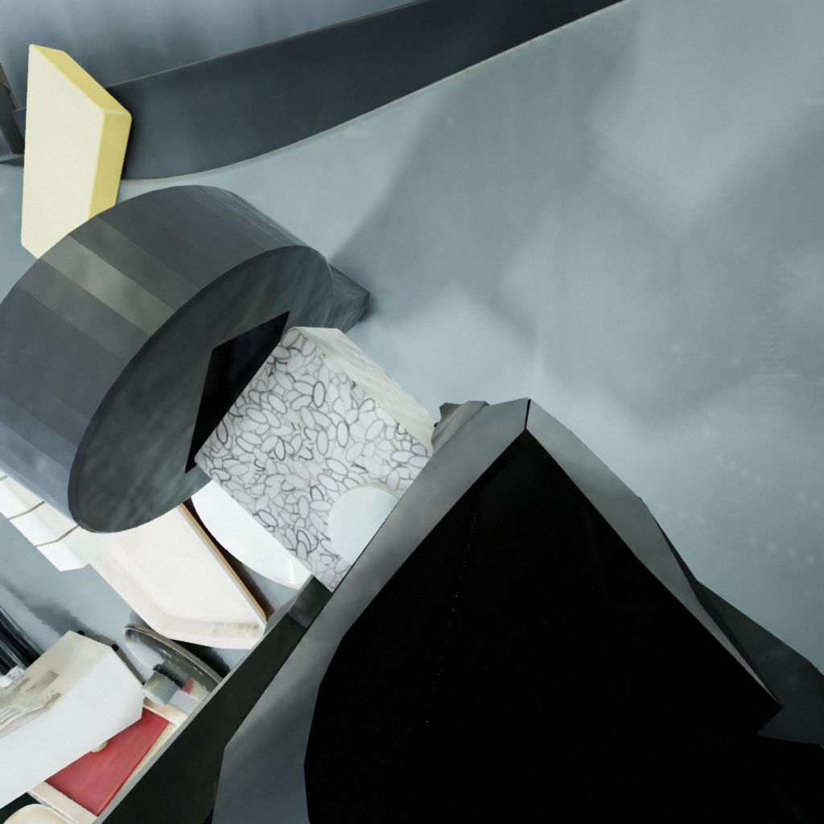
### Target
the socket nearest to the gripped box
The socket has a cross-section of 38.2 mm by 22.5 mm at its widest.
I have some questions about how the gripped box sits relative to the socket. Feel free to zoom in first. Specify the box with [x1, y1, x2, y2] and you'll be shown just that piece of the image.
[150, 180, 560, 590]
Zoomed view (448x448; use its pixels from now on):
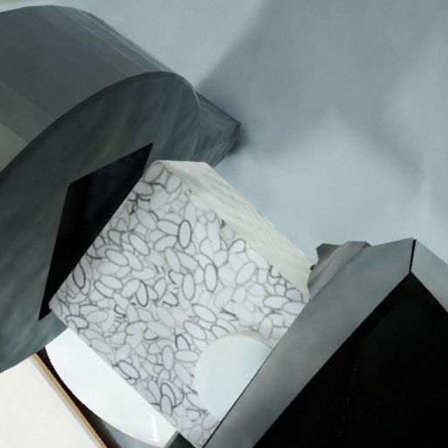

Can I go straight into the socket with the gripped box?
No. Tilt the gripped box's rear end 8° toward the top of the picture, pivoting on its leading end. Twist it 21° anticlockwise, as seen from its rear end. Move the gripped box 5.0 mm toward the bottom of the picture. Then guide it straight in.

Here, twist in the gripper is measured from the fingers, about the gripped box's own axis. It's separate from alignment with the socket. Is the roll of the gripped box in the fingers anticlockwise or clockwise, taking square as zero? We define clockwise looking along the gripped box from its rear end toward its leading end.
clockwise

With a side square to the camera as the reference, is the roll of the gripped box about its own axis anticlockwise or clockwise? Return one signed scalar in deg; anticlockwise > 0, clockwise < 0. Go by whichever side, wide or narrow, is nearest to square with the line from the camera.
+27

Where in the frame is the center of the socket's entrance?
[94, 234]

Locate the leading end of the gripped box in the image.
[128, 228]

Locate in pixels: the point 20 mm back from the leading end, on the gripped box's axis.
[200, 295]

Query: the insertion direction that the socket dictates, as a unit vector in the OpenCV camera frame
[-0.82, -0.58, 0.00]

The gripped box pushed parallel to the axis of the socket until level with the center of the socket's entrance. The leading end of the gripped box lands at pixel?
[109, 214]
